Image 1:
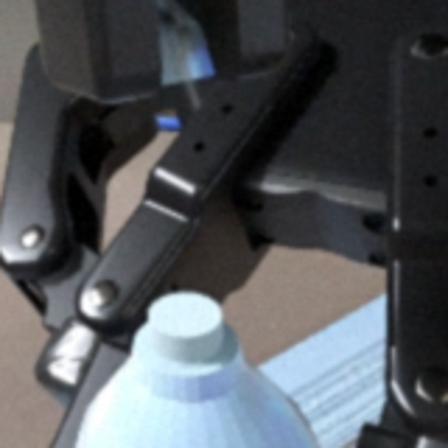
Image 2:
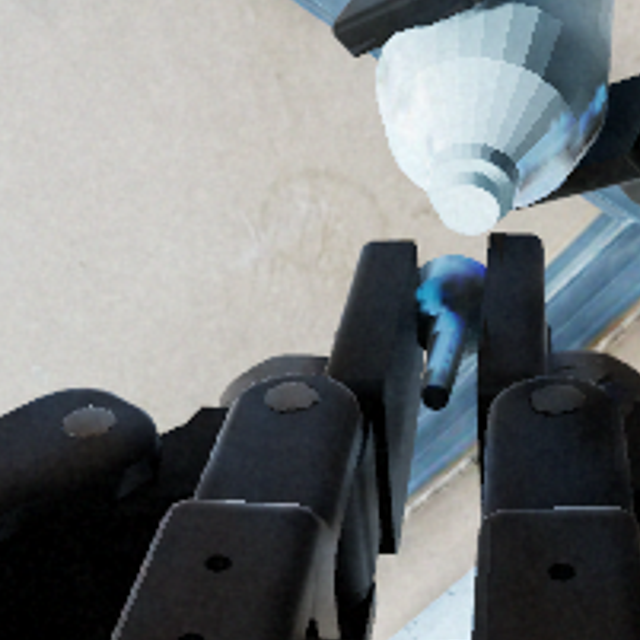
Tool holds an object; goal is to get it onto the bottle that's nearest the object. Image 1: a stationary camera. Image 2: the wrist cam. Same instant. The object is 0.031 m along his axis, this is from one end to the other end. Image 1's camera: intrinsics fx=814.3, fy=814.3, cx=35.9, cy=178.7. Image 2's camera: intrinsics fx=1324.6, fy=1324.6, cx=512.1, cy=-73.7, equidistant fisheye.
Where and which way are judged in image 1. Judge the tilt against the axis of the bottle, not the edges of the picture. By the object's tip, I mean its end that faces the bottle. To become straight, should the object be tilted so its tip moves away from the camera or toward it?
It should be tilted so its tip moves away from the camera.

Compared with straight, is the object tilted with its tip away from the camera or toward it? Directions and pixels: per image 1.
It's tilted with its tip toward the camera.

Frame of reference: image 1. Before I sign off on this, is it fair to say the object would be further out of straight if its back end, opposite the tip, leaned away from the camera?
Yes

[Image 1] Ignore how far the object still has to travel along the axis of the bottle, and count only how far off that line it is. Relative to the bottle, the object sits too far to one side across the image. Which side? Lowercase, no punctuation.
left

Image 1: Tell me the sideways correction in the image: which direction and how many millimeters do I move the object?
Right, 1 mm

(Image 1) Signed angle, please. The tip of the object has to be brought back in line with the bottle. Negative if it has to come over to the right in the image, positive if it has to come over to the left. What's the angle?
7°

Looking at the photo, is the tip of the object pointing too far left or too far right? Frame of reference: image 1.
It's pointing too far right.

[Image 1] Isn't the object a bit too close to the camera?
No

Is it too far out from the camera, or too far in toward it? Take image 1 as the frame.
Too far out from the camera, 5 mm.

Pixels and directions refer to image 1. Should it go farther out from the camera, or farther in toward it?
Farther in toward the camera, 5 mm.
